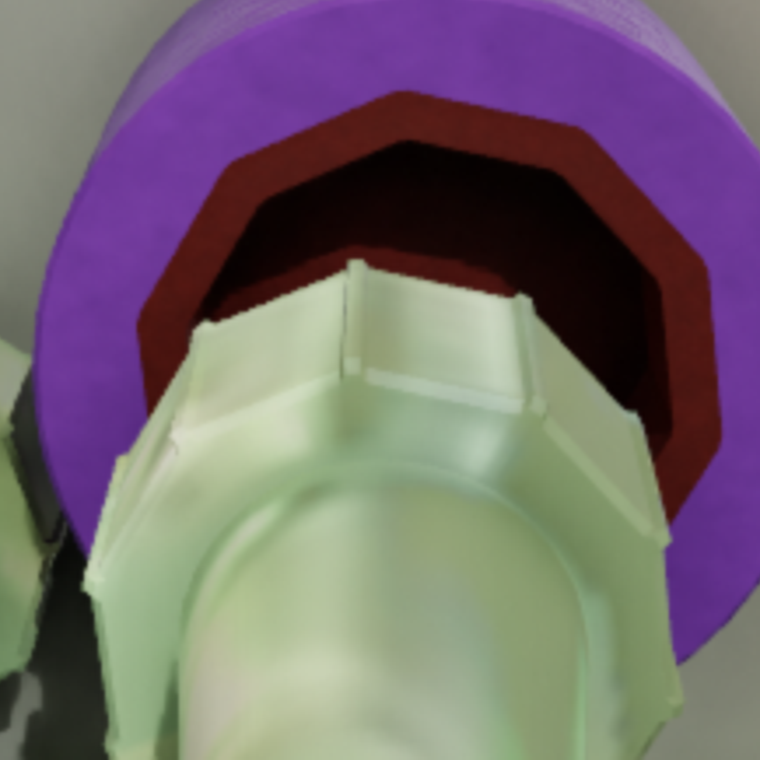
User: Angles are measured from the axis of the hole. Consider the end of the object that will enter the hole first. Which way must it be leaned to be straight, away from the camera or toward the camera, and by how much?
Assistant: Away from the camera, 3°
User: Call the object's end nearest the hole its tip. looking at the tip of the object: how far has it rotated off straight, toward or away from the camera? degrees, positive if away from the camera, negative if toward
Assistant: -3°
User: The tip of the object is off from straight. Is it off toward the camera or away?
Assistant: toward
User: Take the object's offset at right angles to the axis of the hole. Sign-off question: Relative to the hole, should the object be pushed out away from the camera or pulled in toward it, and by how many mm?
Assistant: In toward the camera, 1.3 mm
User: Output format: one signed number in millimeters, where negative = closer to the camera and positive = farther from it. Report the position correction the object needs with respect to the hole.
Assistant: -1.3
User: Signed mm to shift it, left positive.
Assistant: -3.3 mm
